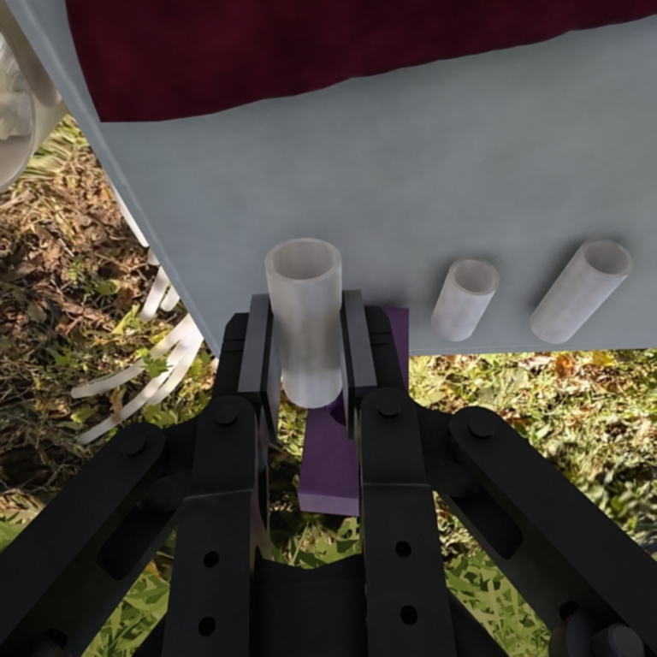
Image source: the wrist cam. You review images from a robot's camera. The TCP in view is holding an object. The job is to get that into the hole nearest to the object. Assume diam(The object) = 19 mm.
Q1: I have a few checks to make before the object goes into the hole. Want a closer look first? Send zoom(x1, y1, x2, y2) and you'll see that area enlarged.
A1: zoom(190, 290, 470, 570)
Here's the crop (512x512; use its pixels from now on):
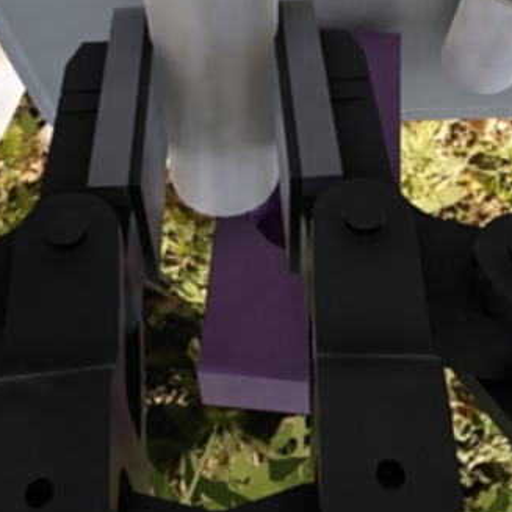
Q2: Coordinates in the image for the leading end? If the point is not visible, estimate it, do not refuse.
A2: [225, 172]
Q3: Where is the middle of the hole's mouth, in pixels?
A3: [301, 201]
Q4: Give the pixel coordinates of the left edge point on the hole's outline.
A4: [249, 197]
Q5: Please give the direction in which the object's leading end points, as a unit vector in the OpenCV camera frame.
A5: [0.03, 0.71, 0.71]
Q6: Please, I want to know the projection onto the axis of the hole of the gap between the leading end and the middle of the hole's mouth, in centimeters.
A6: 2.79 cm
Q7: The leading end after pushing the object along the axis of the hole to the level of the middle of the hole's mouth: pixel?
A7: [227, 228]
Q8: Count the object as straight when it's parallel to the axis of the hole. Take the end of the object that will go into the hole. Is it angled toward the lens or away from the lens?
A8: Toward the lens
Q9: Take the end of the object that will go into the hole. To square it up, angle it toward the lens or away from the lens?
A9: Away from the lens
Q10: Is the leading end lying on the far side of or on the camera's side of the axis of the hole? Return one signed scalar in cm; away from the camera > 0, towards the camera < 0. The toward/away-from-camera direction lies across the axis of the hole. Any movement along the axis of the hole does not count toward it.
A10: -0.72
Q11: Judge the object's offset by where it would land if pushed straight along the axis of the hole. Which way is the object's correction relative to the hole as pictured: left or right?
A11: Right
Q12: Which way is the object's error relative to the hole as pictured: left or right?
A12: Left
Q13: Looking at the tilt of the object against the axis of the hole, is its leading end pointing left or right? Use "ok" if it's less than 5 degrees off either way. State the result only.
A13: ok
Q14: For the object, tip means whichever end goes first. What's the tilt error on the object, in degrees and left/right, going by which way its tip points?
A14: 3° right
